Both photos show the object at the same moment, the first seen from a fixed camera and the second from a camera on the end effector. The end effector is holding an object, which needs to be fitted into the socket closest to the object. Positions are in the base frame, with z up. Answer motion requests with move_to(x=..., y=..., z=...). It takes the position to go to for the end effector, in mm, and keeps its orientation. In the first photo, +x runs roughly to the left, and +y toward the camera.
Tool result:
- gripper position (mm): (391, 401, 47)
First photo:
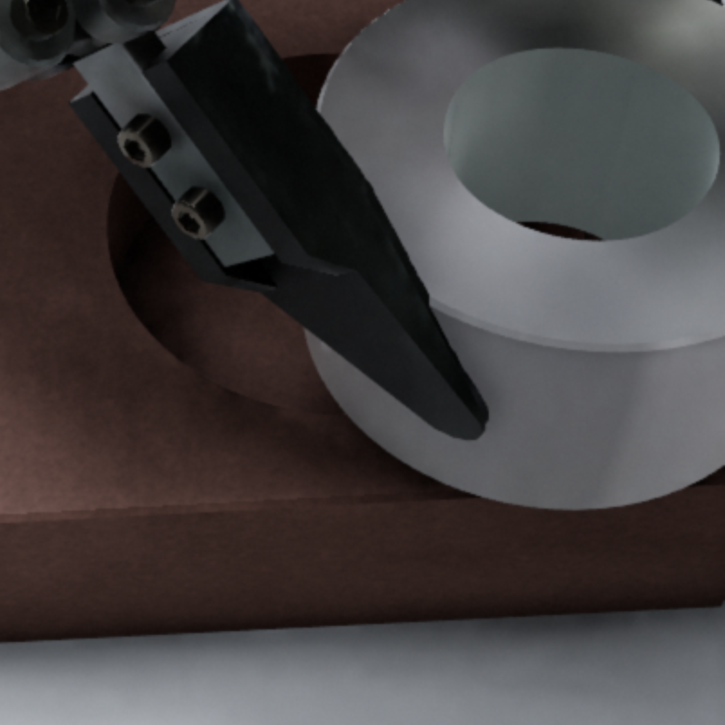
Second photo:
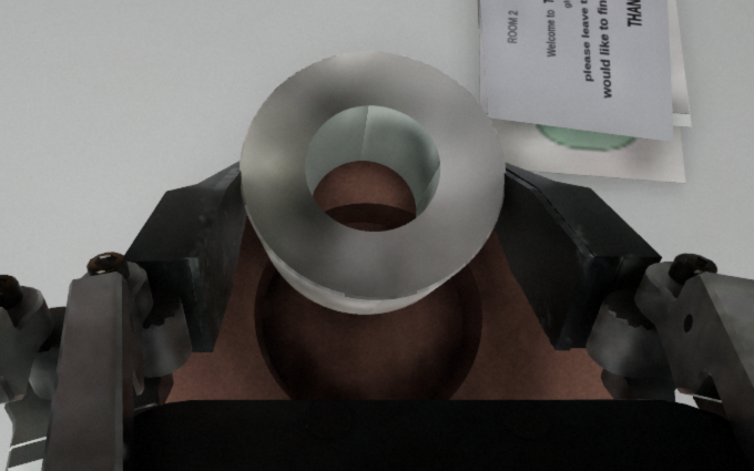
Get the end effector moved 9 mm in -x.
move_to(x=382, y=401, z=47)
